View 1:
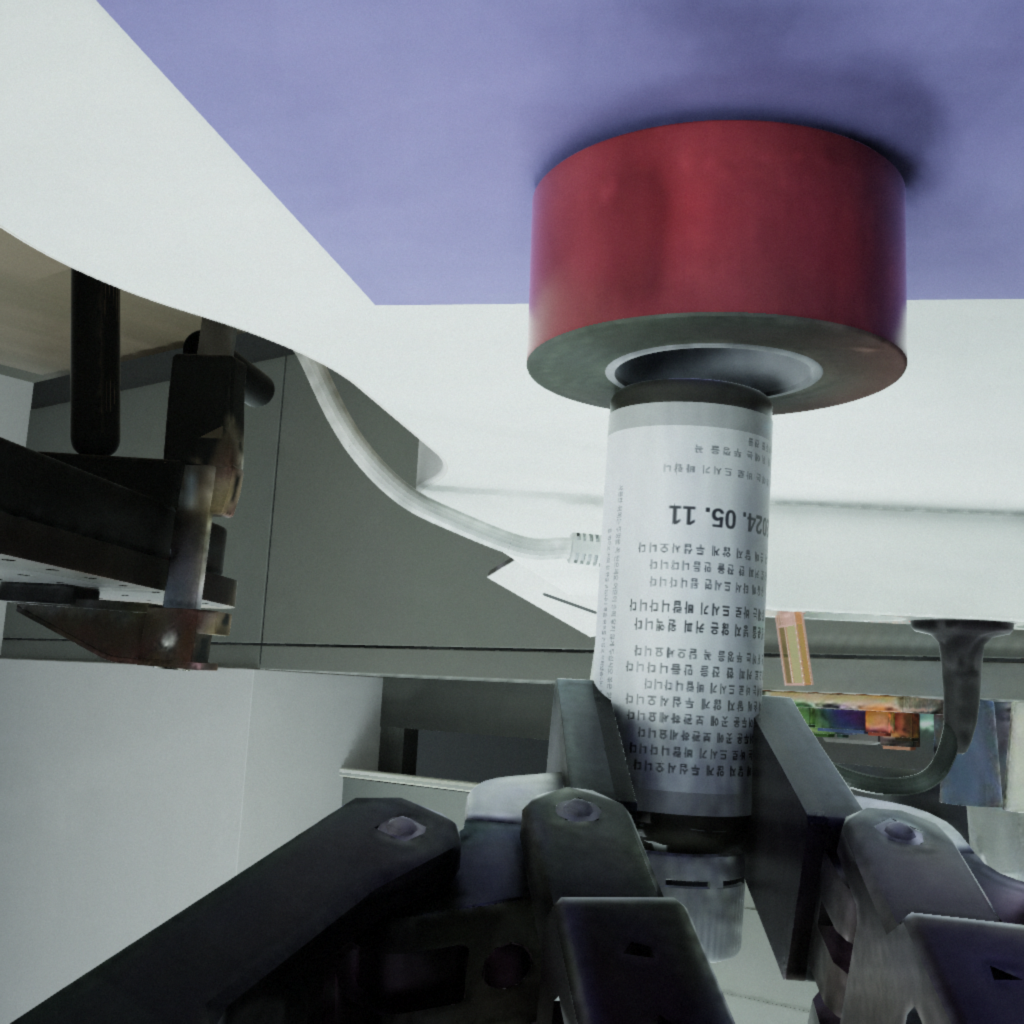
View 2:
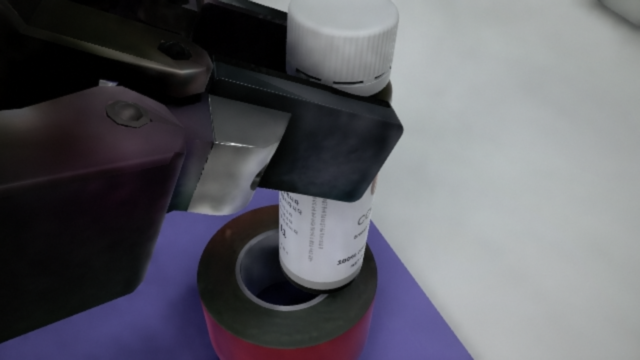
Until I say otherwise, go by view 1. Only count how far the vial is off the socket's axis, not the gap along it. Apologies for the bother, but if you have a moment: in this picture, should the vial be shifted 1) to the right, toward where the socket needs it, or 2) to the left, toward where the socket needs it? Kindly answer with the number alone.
1
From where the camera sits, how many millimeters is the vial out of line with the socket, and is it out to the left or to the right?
3 mm, to the left
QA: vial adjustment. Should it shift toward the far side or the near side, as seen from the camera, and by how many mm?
Near side, 9 mm
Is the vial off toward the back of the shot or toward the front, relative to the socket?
Toward the back
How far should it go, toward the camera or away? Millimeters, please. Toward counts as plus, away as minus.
+9 mm
